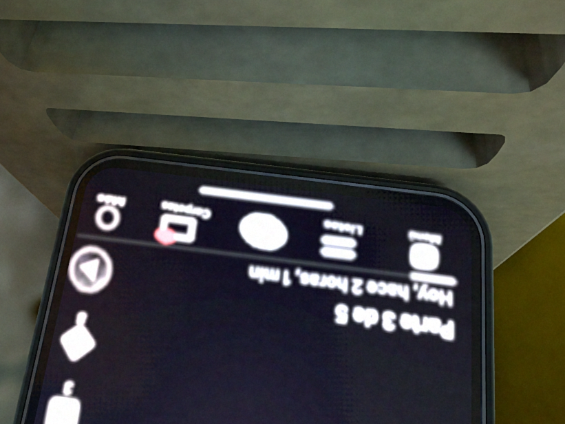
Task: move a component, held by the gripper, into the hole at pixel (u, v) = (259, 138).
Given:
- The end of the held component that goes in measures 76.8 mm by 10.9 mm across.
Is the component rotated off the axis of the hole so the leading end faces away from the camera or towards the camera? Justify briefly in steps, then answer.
If it were straight, the component would be seen about 63° from end-on
It's seen about 74° from end-on
Its tail end leans 74 - 63 = 11° away from the camera, so its leading end points towards the camera
Final answer: Towards

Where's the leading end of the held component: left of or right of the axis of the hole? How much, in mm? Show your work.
Leading end at (276, 169), hole at (259, 138)
Gap along the axis ≈ 0.9 mm
Pushed straight in, it lands at (276, 165)
Its miss has a component of 20.8 px right
Scale that way ≈ 5.46 px/mm
Offset = 20.8 / 5.46 = 3.8 mm
Final answer: 3.8 mm right

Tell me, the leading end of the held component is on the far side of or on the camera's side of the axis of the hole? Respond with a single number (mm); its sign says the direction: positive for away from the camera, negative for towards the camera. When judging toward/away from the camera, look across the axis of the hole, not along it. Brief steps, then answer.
Leading end at (276, 169), hole at (259, 138)
Gap along the axis ≈ 0.9 mm
Pushed straight in, it lands at (276, 165)
Its miss has a component of 25.1 px away from the camera
Scale that way ≈ 2.61 px/mm
Offset = 25.1 / 2.61 = 9.6 mm
Final answer: +9.6

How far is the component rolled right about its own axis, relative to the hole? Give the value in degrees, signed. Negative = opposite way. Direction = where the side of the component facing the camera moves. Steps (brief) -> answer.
Across its leading end, its midline runs from (107, 149) to (456, 191)
Matched to the hole, that would run from (112, 154) to (462, 187)
So it's rolled about 5° right
Final answer: +5

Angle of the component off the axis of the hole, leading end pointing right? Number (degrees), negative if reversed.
0

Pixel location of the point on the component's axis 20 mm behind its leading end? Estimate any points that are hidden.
(264, 276)

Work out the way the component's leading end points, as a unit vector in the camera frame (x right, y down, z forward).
[0.14, -0.95, 0.27]

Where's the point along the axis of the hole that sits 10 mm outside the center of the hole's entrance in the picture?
(252, 189)

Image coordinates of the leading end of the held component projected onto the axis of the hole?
(258, 142)

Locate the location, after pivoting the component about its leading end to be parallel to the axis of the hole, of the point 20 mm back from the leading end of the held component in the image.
(265, 272)
